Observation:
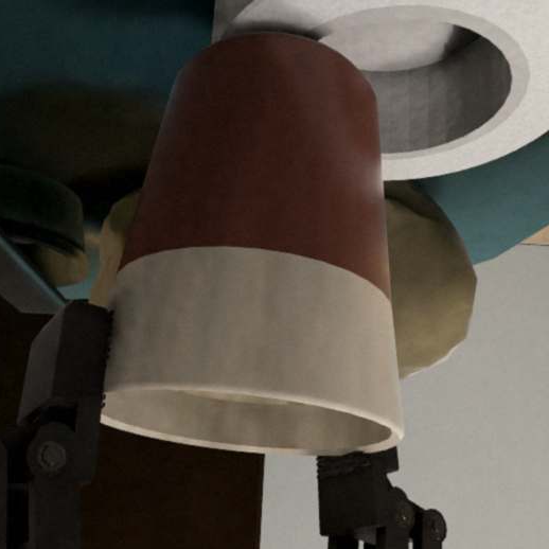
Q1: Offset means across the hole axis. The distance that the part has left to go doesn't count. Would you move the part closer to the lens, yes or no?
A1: No

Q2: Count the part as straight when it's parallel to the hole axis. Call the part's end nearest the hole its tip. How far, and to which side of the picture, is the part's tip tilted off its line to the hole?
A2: 2.2° to the right

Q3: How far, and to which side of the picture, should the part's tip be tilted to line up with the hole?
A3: 2.2° to the left

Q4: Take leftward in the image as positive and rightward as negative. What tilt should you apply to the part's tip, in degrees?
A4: 2.2°

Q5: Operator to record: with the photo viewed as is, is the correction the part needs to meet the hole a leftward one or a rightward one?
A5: Rightward

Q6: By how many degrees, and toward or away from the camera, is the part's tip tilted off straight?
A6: 3.9 degrees, away from the camera.

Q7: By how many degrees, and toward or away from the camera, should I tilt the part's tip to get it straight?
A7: 3.9 degrees, toward the camera.
